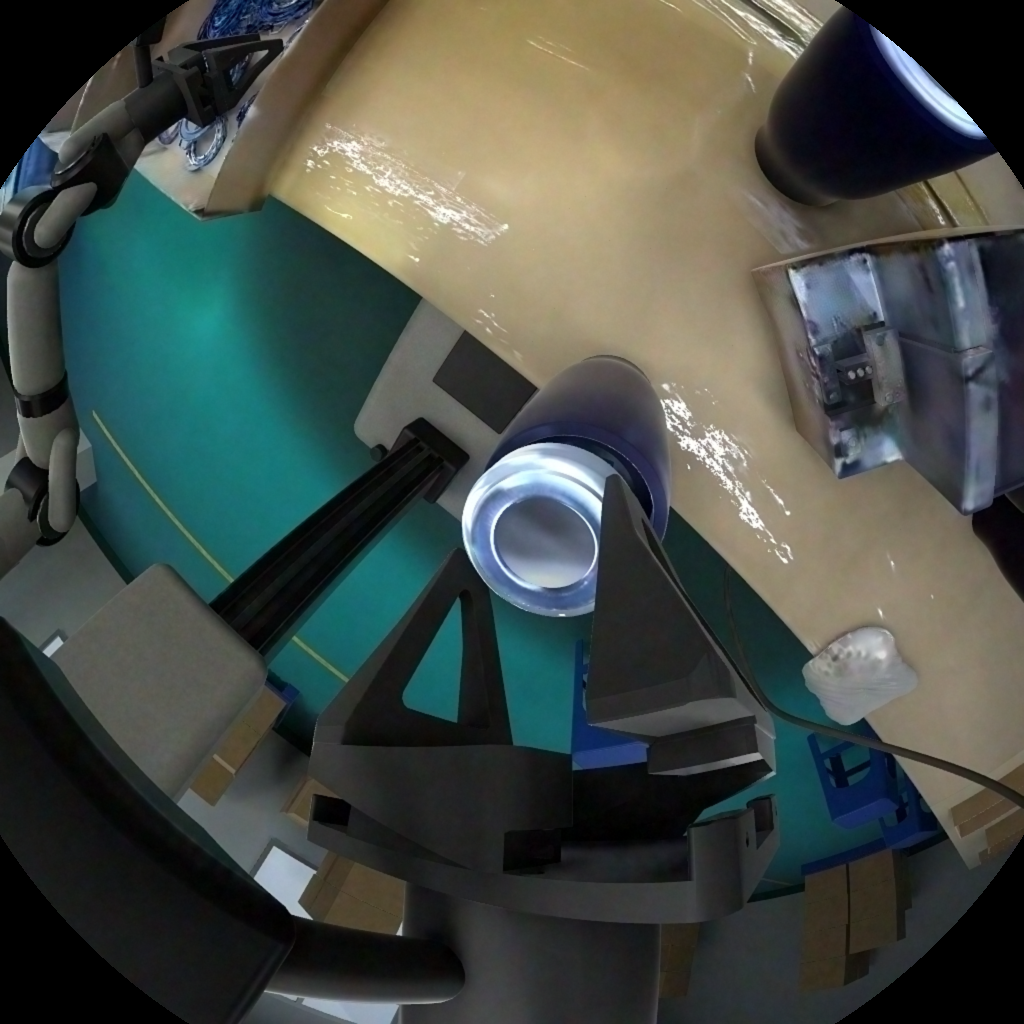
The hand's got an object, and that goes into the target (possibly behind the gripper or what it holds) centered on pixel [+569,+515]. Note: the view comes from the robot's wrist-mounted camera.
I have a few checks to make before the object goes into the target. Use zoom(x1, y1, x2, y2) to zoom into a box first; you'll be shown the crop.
zoom(400, 340, 760, 700)
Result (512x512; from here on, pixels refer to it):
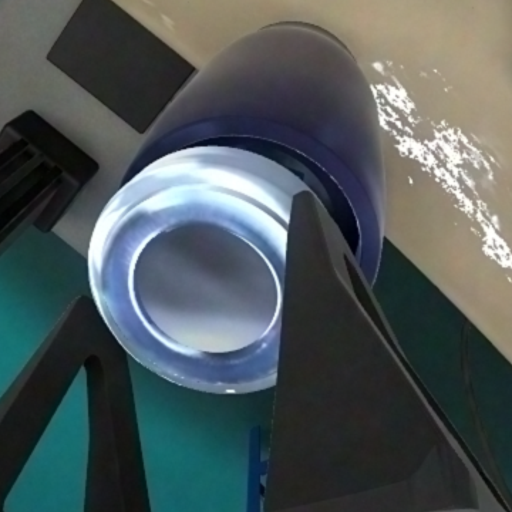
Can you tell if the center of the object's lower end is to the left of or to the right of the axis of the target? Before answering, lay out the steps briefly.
Leading end at (220, 264), target at (241, 249)
Gap along the axis ≈ 9.5 mm
Pushed straight in, it lands at (228, 245)
Its miss has a component of 14.1 px left
Scale that way ≈ 3.85 px/mm
Offset = 14.1 / 3.85 = 3.7 mm
Final answer: Left
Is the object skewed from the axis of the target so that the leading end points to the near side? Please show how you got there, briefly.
Leading end at (220, 264)
10 mm back along its center line: (210, 283)
If it were straight, that would be at (212, 286)
The difference has a component of 2.3 px to the near side
At about 3.49 px/mm, that's 2.3 / 3.49 = 0.7 mm
Its rear end leans asin(0.7 / 10) = 4° that way, so its leading end points to the far side
Final answer: No
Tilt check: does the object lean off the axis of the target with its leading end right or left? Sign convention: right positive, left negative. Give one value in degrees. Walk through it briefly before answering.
Leading end at (220, 264)
10 mm back along its center line: (210, 283)
If it were straight, that would be at (212, 286)
The difference has a component of 2.8 px left
At about 4.3 px/mm, that's 2.8 / 4.3 = 0.7 mm
Its rear end leans asin(0.7 / 10) = 4° that way, so its leading end points right
Final answer: 4
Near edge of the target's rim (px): (279, 143)
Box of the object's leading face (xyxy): [108, 146, 341, 363]
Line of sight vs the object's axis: 30 degrees
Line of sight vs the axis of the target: 32 degrees
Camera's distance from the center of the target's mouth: 15.4 cm
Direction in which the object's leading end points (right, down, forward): [0.33, -0.41, 0.85]
